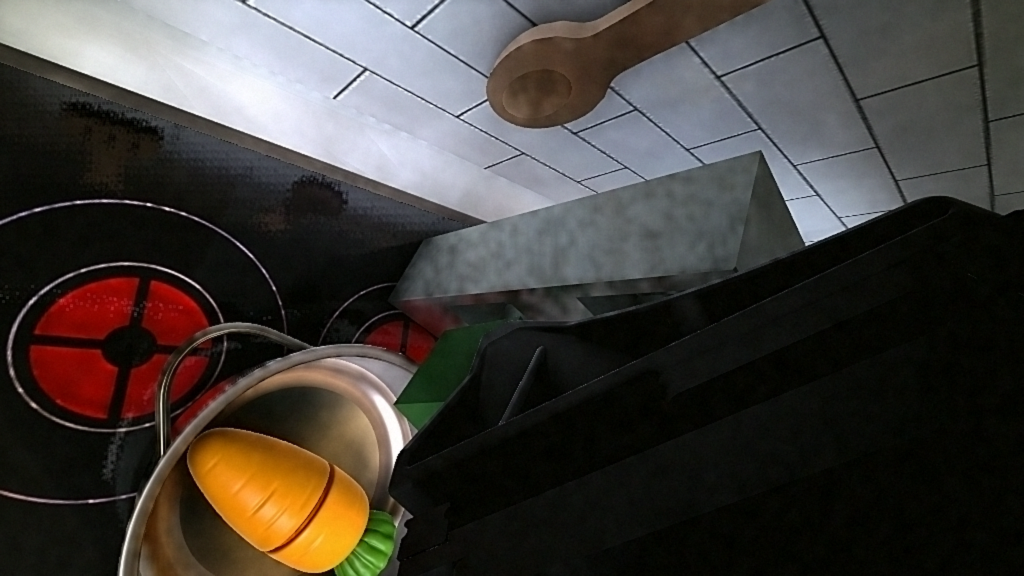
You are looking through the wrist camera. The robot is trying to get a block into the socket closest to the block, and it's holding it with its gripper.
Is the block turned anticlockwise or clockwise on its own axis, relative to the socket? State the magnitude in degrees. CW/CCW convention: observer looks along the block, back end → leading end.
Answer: Clockwise, 1.7 degrees
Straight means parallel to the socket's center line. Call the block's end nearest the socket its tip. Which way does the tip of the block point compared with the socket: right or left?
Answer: Right
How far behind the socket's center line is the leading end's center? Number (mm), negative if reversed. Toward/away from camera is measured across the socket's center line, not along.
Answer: -21.9
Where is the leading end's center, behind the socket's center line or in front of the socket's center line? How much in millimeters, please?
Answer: In front, 21.9 mm
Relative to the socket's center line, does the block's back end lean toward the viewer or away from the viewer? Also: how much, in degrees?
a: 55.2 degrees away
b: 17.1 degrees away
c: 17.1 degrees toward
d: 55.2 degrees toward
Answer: c
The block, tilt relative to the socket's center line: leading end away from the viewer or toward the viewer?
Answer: Away
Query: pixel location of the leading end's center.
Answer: [498, 348]
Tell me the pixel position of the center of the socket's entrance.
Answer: [497, 323]
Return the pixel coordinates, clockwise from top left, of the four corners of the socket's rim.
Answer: [444, 306], [508, 301], [555, 343], [489, 341]
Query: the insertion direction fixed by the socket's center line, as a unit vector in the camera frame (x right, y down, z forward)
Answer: [0.38, -0.82, 0.43]
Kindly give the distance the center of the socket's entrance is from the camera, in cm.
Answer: 20.6 cm
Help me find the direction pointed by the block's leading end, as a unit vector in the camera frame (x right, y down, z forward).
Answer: [0.38, -0.63, 0.67]
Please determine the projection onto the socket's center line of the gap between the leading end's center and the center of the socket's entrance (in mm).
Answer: 17.4 mm
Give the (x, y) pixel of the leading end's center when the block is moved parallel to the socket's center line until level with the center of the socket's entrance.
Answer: [516, 310]
